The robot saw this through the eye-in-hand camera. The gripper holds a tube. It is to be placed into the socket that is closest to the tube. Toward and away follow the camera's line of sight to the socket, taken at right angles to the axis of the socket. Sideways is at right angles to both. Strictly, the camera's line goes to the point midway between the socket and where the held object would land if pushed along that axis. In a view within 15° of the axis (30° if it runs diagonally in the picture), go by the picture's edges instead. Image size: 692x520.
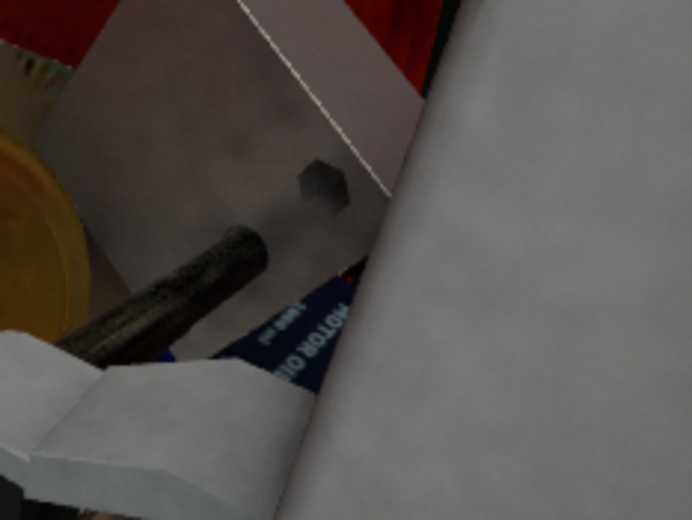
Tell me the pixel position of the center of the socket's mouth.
(245, 250)
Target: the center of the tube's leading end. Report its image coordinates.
(249, 251)
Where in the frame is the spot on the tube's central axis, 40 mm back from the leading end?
(123, 338)
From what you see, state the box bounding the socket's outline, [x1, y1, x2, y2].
[222, 224, 268, 276]
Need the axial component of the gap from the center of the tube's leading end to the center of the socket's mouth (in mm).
2.7 mm
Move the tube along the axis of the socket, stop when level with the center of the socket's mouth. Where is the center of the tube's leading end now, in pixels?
(256, 246)
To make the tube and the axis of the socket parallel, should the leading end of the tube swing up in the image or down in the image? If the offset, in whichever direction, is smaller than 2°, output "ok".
ok
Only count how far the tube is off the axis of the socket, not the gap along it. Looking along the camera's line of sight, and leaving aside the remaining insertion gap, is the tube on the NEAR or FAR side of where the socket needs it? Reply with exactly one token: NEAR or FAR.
NEAR
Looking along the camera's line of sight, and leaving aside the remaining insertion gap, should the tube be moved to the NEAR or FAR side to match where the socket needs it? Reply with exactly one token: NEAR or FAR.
FAR
